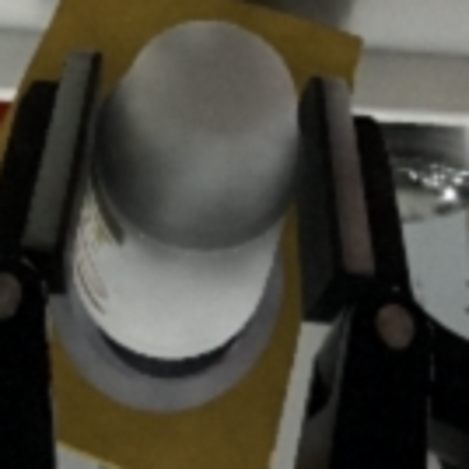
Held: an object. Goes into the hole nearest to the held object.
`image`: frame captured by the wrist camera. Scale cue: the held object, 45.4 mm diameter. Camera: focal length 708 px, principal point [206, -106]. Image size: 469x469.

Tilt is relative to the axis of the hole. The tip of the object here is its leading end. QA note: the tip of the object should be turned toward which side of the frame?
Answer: Right
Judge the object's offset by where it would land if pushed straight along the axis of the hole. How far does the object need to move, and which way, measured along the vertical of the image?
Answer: 3.4 mm toward the bottom
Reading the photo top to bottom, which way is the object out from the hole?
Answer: Toward the top
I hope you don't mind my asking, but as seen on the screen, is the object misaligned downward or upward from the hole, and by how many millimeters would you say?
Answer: Upward, 3.4 mm
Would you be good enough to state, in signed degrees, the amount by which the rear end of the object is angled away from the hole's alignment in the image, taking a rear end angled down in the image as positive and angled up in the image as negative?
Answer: -15°
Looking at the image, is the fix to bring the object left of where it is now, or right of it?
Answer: The fix is to bring it left.
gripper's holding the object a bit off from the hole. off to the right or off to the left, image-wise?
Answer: to the right
